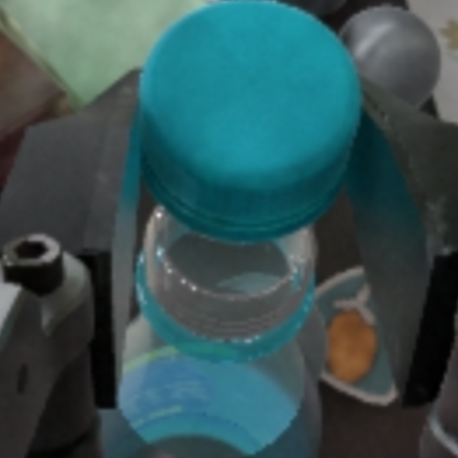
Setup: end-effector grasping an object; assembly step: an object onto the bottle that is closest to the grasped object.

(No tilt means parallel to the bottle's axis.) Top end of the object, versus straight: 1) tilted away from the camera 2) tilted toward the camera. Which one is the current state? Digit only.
2

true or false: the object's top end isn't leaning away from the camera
true

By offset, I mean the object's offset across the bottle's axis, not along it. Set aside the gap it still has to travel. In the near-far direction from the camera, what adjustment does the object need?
Move it nearer the camera.

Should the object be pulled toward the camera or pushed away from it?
pulled

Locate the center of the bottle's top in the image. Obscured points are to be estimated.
(233, 231)

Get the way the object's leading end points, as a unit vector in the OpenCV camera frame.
[0.02, 0.50, 0.86]

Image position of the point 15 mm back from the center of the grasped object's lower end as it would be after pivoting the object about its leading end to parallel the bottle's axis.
(253, 77)

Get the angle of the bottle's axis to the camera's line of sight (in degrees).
30°

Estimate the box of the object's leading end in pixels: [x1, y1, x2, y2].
[135, 52, 349, 244]

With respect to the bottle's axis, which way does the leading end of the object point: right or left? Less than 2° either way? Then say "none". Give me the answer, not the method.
none

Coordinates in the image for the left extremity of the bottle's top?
(152, 219)

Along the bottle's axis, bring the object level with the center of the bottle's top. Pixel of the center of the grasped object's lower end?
(239, 170)

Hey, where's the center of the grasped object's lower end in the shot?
(243, 143)

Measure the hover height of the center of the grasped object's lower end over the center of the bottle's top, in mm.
7.4 mm
